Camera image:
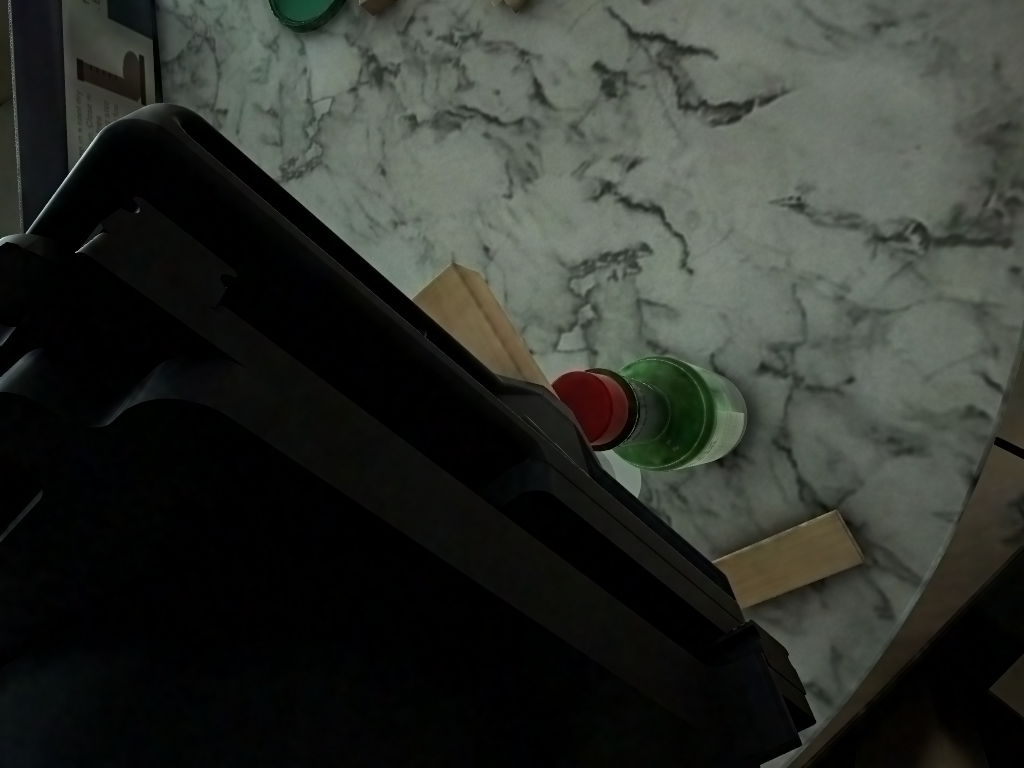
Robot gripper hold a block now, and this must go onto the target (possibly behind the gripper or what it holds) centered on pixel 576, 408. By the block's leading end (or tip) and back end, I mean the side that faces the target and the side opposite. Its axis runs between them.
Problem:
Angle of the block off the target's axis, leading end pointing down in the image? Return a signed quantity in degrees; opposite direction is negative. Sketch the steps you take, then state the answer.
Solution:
Leading end at [513, 406]
10 mm back along its center line: [495, 405]
If it were straight, that would be at [495, 404]
The difference has a component of 0.3 px down in the image
At about 3.87 px/mm, that's 0.3 / 3.87 = 0.1 mm
Its back end leans asin(0.1 / 10) = 1° that way, so its leading end points up in the image
Answer: -1
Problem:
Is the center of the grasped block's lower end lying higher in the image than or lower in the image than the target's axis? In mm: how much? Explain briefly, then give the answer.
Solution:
Leading end at [513, 406], target at [576, 408]
Gap along the axis ≈ 26.0 mm
Pushed straight on, it lands at [552, 408]
Its miss has a component of 1.7 px down in the image
Scale that way ≈ 3.3 px/mm
Offset = 1.7 / 3.3 = 0.5 mm
Answer: Lower, 0.5 mm
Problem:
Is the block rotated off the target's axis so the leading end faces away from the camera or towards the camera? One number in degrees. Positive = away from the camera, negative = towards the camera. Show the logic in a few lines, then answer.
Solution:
If it were straight, the block would be seen about 28° from end-on
It's seen about 27° from end-on
Its back end leans 28 - 27 = 1° towards the camera, so its leading end points away from the camera
Answer: 1
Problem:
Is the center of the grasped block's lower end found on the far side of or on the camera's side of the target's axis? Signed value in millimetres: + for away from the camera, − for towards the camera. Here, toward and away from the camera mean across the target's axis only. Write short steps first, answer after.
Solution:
Leading end at [513, 406], target at [576, 408]
Gap along the axis ≈ 26.0 mm
Pushed straight on, it lands at [552, 408]
Its miss has a component of 23.7 px away from the camera
Scale that way ≈ 3.04 px/mm
Offset = 23.7 / 3.04 = 7.8 mm
Answer: 7.8
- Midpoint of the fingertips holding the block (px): [510, 432]
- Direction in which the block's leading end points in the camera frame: [0.45, 0.05, 0.89]
